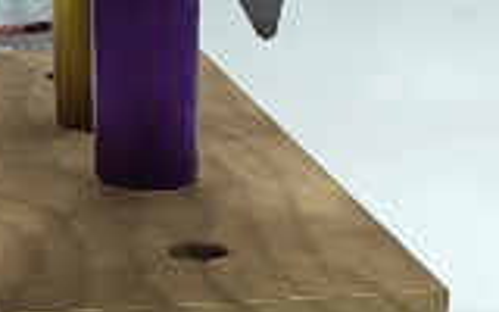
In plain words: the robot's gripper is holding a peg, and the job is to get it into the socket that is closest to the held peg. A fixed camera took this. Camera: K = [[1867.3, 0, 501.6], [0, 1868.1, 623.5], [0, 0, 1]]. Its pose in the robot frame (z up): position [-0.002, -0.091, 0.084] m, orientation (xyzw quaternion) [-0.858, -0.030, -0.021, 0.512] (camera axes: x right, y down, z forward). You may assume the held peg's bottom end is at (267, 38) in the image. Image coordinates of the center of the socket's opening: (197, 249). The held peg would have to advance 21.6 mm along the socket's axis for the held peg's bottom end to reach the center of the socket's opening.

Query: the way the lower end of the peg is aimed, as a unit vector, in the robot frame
[0.15, 0.11, -0.98]
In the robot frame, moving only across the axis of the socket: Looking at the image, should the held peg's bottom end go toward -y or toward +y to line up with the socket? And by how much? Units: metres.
0.0003 m -y
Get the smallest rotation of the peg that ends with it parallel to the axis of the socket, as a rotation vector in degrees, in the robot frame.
[-6, 8, 0]
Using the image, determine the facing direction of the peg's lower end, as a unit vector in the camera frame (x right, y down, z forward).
[0.08, 0.82, 0.56]
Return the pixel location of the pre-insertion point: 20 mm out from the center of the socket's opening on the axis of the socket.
(195, 50)
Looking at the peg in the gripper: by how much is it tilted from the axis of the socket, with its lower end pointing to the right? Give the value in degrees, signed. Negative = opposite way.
9
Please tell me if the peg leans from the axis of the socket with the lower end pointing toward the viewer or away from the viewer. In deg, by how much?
5° away
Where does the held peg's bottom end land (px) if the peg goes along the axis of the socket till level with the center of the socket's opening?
(266, 254)
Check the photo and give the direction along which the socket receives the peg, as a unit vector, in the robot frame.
[0.00, 0.00, -1.00]
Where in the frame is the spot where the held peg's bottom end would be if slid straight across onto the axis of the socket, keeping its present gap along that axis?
(195, 33)
